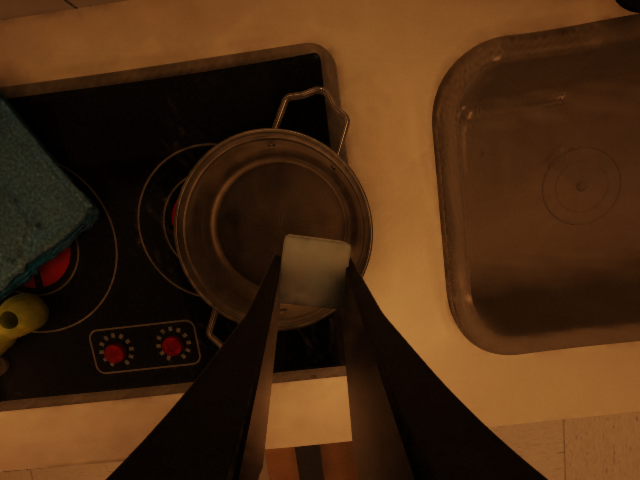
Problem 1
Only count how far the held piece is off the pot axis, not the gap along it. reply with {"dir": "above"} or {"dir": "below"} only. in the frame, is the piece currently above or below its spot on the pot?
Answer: {"dir": "below"}
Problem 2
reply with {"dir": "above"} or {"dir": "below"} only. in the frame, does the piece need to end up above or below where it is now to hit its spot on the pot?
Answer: {"dir": "above"}
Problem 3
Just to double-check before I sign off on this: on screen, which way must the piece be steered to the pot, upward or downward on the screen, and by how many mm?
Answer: Upward, 9.7 mm
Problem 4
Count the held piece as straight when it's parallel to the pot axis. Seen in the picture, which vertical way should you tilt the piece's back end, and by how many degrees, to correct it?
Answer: Down, 5°
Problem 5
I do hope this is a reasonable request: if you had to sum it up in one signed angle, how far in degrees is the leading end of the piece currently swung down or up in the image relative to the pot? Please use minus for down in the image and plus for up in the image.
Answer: -5°
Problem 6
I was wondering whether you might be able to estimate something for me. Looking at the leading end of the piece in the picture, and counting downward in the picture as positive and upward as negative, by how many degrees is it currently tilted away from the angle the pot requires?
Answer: +5°
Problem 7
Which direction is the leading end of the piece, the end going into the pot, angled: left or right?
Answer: left
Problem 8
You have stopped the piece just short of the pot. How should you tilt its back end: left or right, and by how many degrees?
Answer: Left, 5°
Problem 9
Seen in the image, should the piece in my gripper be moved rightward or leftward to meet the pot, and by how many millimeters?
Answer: Leftward, 20.9 mm
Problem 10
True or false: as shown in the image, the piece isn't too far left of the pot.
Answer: True
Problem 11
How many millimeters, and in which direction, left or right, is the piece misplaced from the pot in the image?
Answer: 20.9 mm, right
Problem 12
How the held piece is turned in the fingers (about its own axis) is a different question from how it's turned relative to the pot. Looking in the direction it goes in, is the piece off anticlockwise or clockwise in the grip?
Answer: clockwise
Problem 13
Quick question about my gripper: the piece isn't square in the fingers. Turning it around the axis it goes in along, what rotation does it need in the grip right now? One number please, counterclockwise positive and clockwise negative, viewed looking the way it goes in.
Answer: 5°
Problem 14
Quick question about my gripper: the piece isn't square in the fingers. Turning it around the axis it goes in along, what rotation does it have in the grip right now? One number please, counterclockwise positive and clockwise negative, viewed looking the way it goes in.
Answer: -5°
